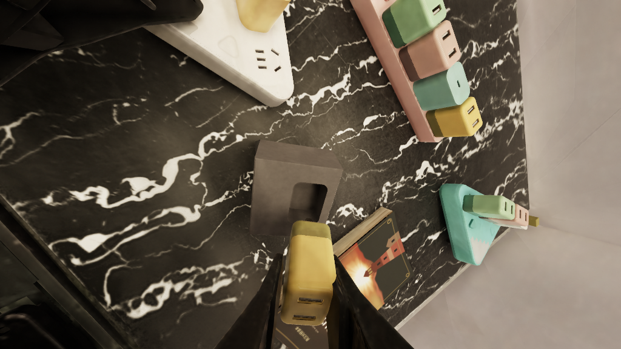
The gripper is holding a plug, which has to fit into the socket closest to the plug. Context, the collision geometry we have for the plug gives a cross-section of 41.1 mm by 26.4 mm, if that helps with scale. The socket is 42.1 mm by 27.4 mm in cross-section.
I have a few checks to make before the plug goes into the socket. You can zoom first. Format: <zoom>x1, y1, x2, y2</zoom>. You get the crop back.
<zoom>160, 110, 380, 330</zoom>
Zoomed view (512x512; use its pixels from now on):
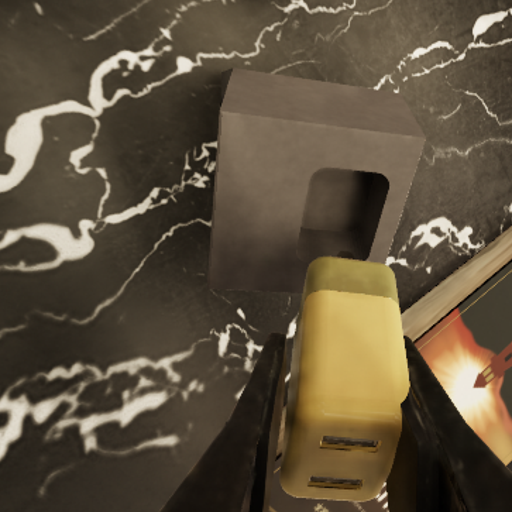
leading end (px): (342, 265)
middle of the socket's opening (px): (341, 220)
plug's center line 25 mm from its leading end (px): (342, 327)
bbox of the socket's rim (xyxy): [293, 165, 393, 266]
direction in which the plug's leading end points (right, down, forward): [-0.02, -0.51, 0.86]
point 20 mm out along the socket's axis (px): (348, 260)
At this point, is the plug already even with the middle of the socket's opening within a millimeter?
no
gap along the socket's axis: 8.4 mm
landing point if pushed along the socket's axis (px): (339, 249)
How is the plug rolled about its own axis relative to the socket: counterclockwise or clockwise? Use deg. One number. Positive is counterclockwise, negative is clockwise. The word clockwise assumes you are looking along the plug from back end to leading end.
+1
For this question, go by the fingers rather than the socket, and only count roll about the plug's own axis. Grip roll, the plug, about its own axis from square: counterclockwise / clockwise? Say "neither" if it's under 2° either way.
clockwise
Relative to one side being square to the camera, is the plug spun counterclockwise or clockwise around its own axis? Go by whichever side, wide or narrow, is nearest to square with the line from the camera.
clockwise
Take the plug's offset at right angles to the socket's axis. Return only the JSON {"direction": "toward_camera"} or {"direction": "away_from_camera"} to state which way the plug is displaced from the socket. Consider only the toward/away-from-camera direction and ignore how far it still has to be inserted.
{"direction": "away_from_camera"}
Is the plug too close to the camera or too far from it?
Too far
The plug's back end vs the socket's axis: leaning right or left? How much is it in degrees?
left, 6°
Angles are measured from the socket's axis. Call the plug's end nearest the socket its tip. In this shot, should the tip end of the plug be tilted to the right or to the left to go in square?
It should be tilted to the left.
